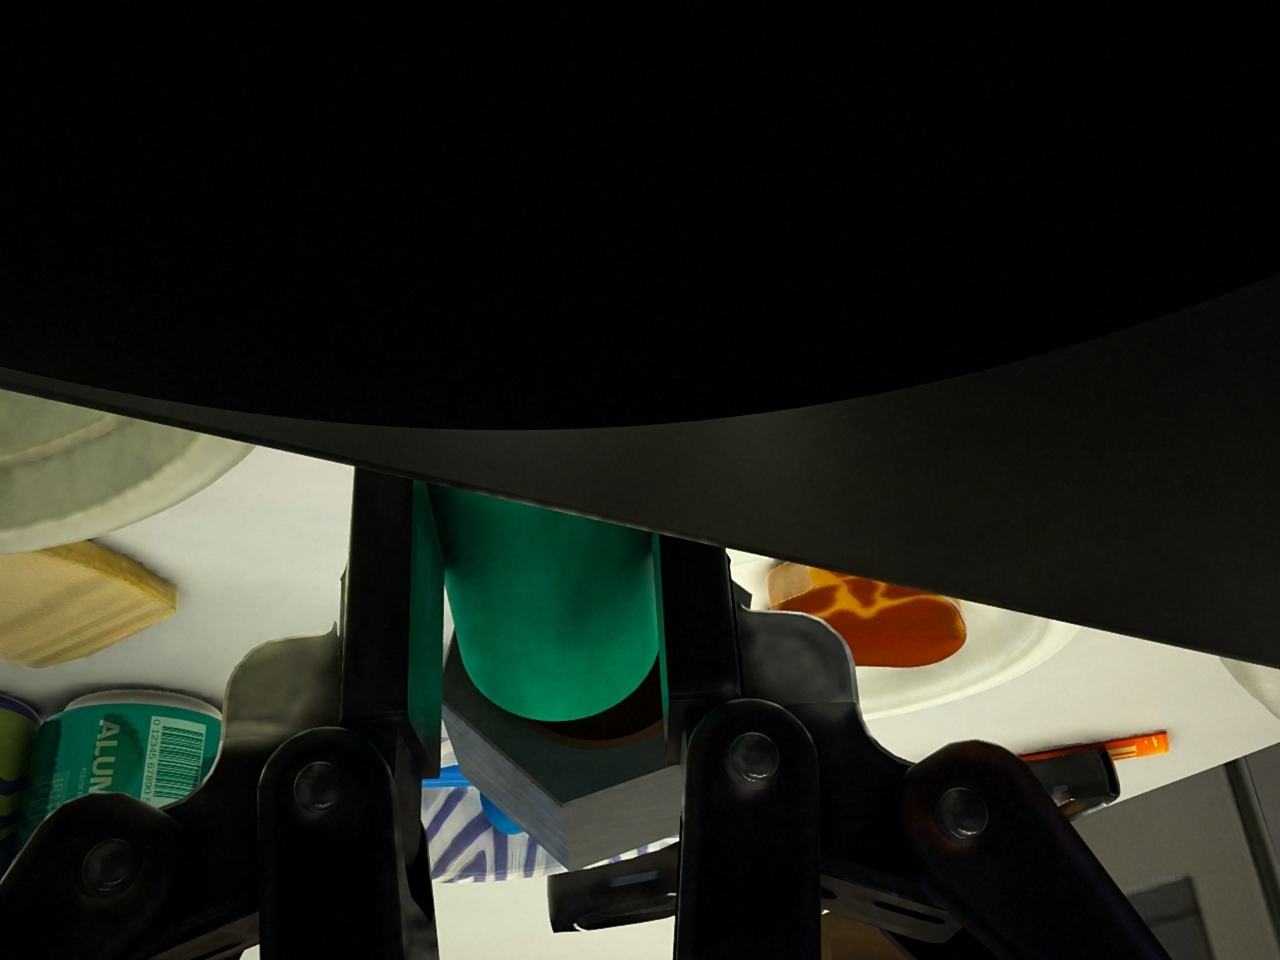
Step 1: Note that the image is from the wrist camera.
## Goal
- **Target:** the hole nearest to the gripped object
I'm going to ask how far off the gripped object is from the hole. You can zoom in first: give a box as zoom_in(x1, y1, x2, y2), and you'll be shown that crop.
zoom_in(350, 480, 790, 920)
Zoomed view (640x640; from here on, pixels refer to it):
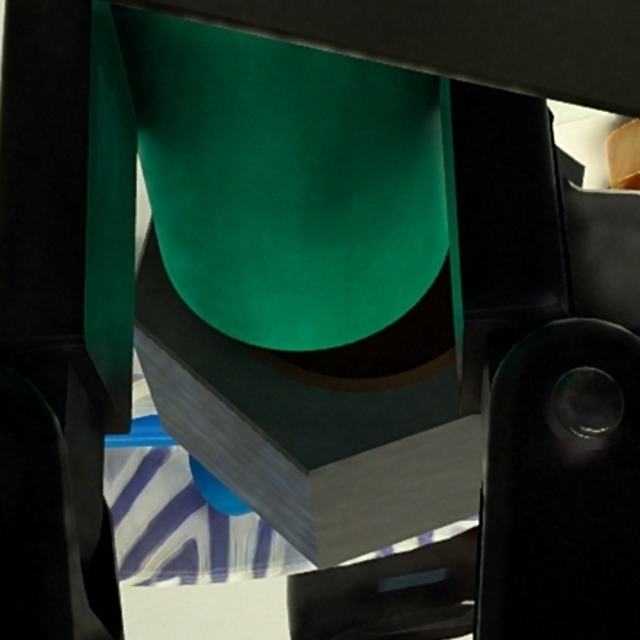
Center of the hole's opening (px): [360, 236]
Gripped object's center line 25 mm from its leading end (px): [287, 64]
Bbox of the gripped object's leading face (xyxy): [160, 107, 451, 353]
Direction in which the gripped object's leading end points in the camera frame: [0.02, 0.64, 0.76]
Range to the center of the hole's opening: 19.0 cm
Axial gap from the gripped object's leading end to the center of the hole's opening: 12.3 mm
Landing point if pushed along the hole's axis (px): [310, 271]
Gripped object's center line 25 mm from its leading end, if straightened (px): [295, 106]

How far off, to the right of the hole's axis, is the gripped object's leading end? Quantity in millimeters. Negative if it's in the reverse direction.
-5.3

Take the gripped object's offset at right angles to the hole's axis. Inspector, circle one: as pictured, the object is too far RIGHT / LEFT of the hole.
Left

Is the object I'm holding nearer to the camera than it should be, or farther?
It's nearer than it should be.

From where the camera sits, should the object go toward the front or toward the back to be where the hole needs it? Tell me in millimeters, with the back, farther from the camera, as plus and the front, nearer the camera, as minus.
+3.5 mm

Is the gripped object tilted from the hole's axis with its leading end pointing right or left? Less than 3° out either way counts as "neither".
neither

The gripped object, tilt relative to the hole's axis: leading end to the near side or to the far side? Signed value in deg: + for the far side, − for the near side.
-10

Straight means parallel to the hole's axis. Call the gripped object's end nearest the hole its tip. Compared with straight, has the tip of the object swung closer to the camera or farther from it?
closer
